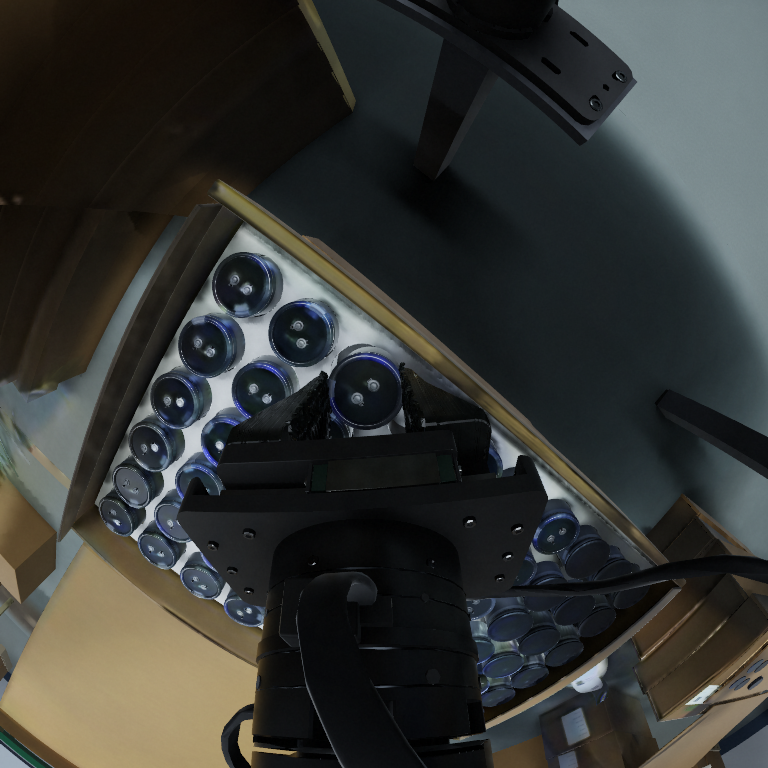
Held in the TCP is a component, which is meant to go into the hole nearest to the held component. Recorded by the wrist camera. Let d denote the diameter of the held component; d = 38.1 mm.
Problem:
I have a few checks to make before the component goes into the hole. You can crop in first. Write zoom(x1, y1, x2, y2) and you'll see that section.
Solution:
zoom(310, 320, 470, 480)
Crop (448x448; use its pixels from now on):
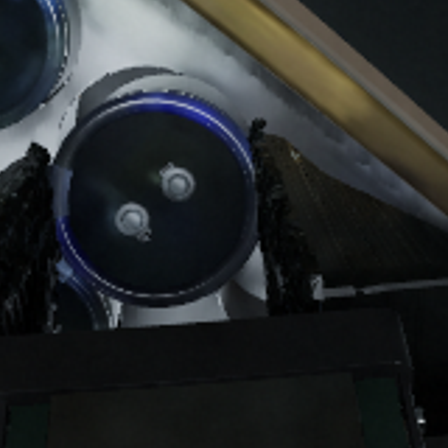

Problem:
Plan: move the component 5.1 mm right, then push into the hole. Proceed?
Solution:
No. That move goes the wrong way. Swing the component's tail end 6° down in the image, pivoting on its leading end. Move the component 5.1 mm left. Then slide it straight in.

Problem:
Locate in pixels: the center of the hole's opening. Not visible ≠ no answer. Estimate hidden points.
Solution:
(145, 155)

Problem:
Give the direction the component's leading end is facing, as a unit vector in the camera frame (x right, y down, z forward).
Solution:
[0.01, -0.16, 0.99]

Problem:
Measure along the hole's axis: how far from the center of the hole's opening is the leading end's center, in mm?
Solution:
Can't tell exactly when looking along the axis: probably 0 to 21 mm. A side view would help.

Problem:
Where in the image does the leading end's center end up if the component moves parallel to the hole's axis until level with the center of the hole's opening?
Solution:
(168, 157)
